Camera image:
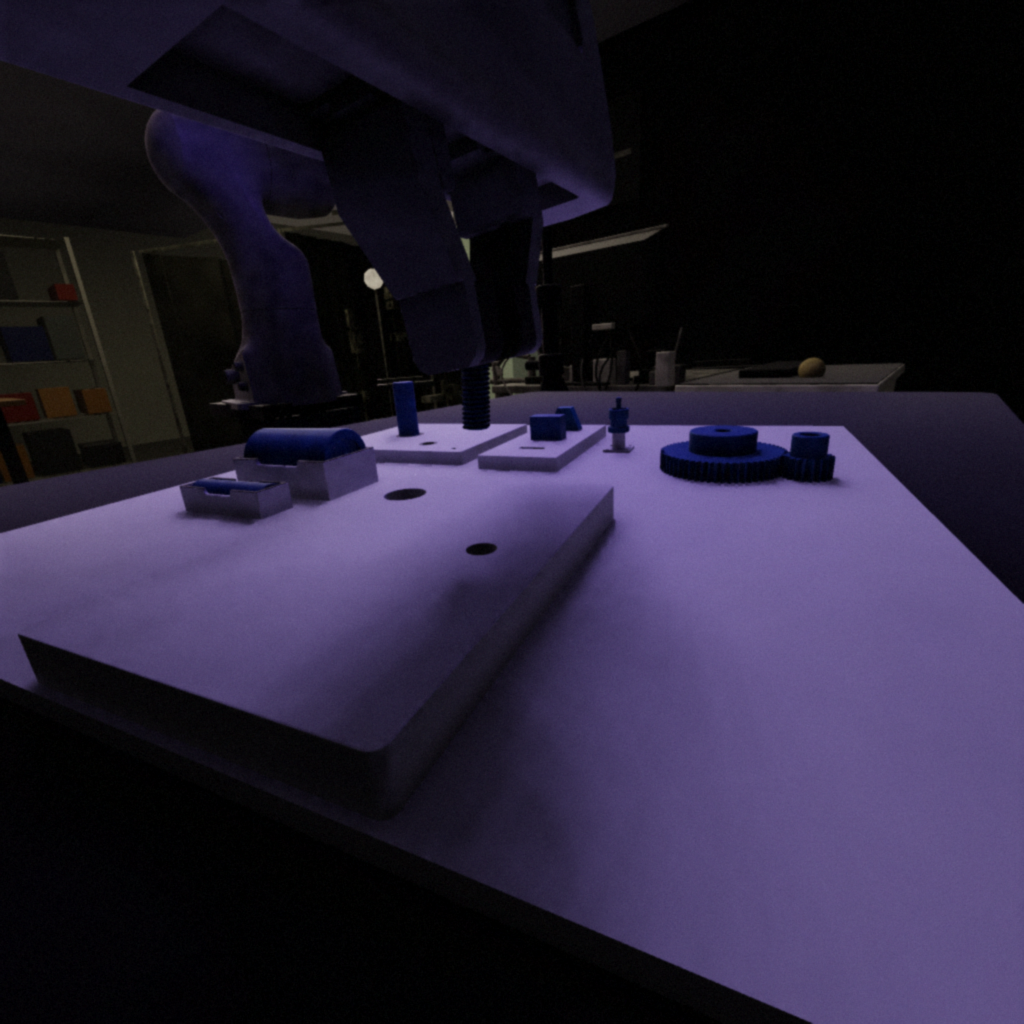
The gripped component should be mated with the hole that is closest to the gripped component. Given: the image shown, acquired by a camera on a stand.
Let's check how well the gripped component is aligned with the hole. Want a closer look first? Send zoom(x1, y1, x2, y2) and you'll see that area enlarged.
zoom(330, 260, 640, 570)
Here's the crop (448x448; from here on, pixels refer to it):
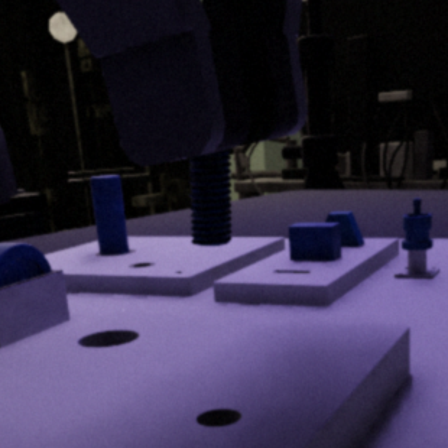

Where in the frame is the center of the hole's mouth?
(218, 417)

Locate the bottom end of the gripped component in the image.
(211, 242)

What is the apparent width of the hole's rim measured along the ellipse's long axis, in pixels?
44

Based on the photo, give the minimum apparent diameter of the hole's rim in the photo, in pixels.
17

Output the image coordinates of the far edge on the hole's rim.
(218, 409)

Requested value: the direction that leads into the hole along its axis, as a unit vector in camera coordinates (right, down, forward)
[0.06, 0.95, 0.31]

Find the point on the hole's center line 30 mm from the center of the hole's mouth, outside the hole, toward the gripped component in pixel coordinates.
(205, 270)

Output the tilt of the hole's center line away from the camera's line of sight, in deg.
68

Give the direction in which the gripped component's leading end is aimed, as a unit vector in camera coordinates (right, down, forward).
[-0.01, 0.93, 0.37]

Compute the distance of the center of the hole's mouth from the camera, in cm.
14.6 cm

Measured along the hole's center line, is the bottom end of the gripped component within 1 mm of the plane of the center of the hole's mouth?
No

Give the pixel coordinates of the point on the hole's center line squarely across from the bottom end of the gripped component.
(203, 248)

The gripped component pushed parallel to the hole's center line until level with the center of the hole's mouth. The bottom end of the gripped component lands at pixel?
(225, 403)

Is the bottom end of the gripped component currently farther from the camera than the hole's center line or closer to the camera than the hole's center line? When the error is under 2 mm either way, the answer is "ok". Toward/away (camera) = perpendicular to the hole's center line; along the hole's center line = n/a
Farther

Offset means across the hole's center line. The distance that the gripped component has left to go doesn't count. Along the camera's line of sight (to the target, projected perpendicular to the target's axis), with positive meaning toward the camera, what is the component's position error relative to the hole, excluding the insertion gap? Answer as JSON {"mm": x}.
{"mm": -7.2}

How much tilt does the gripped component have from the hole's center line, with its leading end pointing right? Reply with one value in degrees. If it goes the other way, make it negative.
-4

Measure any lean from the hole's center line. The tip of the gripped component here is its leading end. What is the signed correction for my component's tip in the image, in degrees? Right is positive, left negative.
4°

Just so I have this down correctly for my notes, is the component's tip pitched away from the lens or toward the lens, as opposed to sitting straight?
Away

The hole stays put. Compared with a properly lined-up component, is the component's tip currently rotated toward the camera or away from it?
The tip is rotated 4° away from the camera.

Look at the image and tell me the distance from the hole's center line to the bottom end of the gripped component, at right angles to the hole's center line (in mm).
7.3
